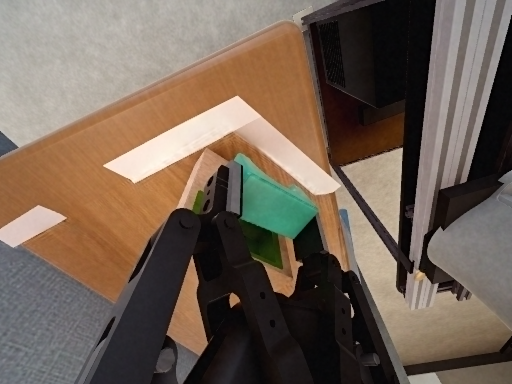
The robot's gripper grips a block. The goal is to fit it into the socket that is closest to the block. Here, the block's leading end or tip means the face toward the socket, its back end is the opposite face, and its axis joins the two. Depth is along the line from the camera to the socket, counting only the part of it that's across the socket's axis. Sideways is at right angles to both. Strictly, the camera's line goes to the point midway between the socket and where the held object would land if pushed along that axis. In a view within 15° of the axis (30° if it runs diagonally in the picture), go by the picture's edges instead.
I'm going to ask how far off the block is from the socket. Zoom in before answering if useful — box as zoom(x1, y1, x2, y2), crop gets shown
zoom(150, 140, 330, 320)
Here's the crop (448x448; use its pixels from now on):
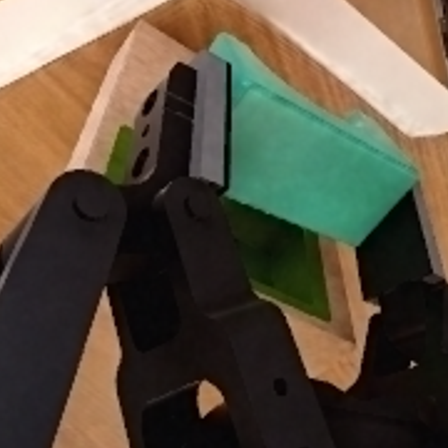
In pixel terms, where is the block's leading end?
(261, 184)
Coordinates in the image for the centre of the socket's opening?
(226, 223)
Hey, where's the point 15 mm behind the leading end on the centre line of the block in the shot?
(293, 144)
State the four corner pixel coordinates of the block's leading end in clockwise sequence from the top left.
(162, 115), (320, 187), (357, 251), (175, 180)
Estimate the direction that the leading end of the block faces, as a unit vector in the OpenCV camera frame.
[-0.57, 0.76, 0.30]
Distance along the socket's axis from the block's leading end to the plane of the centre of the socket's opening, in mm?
14.8 mm
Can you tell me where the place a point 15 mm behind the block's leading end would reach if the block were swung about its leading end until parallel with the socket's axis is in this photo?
(295, 150)
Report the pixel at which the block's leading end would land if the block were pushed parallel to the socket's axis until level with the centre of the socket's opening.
(231, 215)
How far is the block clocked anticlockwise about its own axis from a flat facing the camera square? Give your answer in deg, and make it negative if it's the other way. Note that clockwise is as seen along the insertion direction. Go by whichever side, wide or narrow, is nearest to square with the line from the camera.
35
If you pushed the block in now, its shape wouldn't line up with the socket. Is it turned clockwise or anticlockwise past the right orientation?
It's turned anticlockwise past it.
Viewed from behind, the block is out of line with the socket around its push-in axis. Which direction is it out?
Counterclockwise
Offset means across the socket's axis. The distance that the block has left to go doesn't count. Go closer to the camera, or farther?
Closer.
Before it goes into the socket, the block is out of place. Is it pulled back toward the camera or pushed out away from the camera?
Pushed out
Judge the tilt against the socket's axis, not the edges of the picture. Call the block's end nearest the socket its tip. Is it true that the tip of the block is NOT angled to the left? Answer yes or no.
yes
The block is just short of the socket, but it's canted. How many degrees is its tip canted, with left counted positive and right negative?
-6°
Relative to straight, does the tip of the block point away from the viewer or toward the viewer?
toward
